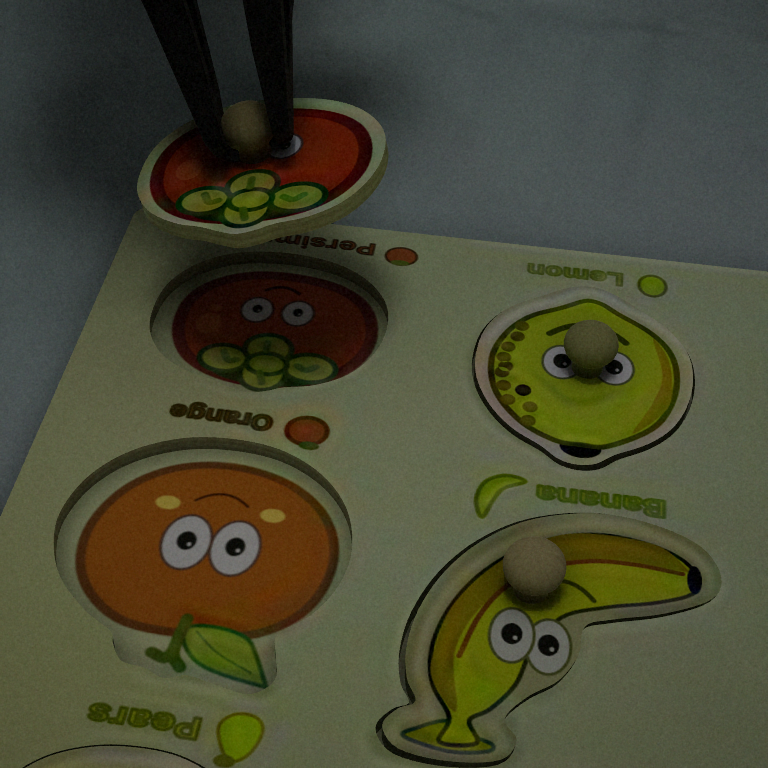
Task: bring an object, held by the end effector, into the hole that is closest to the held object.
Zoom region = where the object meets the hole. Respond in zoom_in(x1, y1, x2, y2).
zoom_in(120, 0, 580, 460)
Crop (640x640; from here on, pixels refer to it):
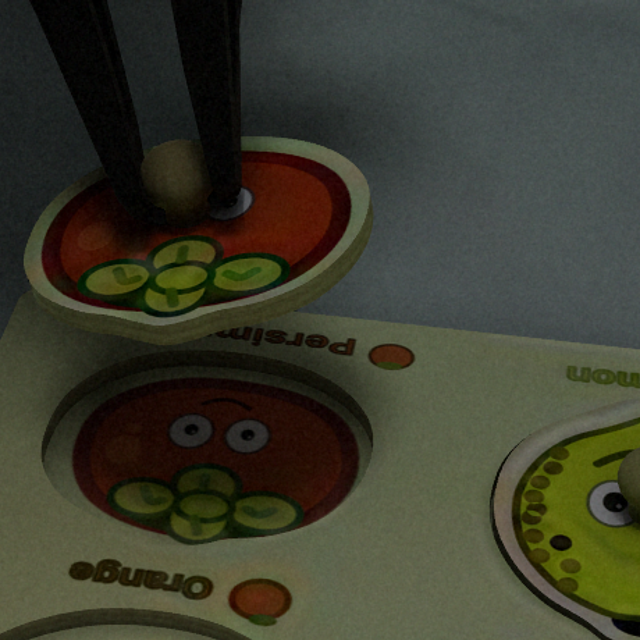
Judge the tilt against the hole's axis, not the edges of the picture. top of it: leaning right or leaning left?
left
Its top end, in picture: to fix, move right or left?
right
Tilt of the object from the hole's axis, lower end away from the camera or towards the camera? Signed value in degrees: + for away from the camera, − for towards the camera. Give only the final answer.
-1
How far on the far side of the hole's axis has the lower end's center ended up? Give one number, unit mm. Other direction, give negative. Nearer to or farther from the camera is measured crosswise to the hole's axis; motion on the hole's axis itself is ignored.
2.1
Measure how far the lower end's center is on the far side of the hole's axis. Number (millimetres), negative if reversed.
2.1
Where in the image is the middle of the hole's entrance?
(208, 440)
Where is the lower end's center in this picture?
(201, 244)
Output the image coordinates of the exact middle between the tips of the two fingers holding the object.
(182, 202)
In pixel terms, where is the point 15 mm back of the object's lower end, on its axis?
(179, 162)
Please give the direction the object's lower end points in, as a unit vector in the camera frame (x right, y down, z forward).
[0.16, 0.70, 0.69]
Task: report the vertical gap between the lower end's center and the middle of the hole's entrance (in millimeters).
38.7 mm
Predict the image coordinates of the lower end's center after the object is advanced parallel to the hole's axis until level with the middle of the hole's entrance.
(209, 432)
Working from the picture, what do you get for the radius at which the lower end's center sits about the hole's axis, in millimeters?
2.1 mm
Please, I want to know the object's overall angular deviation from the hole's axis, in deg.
11°
